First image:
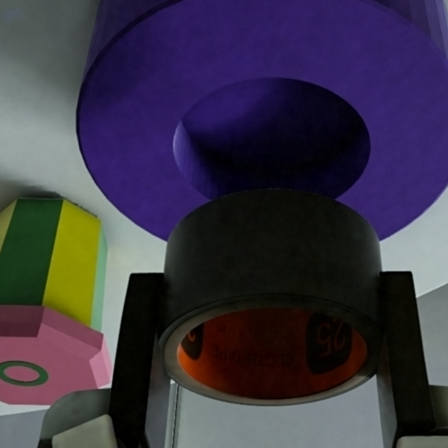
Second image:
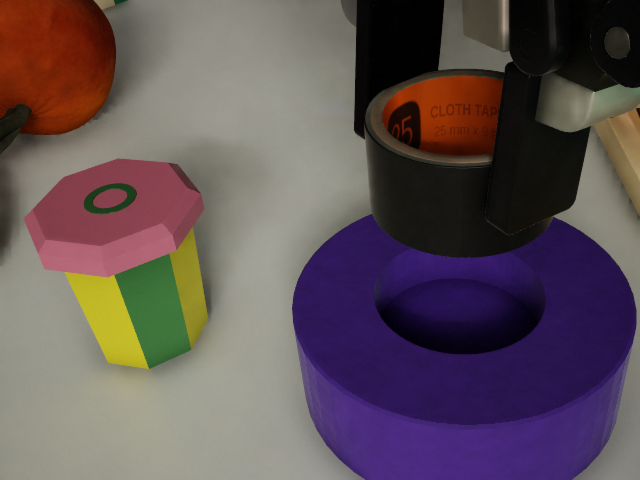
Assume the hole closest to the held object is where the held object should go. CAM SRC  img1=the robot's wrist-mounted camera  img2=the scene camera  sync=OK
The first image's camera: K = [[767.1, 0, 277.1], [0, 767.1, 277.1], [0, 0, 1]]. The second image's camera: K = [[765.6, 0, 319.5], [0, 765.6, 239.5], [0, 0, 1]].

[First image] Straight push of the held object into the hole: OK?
Yes. It's lined up and straight, so guide it straight in.
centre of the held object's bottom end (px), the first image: (273, 256)
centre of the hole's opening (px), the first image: (272, 153)
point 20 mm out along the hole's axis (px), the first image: (271, 216)
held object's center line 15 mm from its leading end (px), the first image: (273, 314)
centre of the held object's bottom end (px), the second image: (460, 200)
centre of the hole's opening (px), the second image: (457, 292)
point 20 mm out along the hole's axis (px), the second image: (458, 236)
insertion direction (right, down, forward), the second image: [0.10, 0.79, 0.61]
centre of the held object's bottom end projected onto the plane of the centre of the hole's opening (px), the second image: (459, 293)
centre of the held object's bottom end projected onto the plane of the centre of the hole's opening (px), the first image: (273, 152)

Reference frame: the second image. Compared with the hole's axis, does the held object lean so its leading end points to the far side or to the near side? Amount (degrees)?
1 degree to the far side
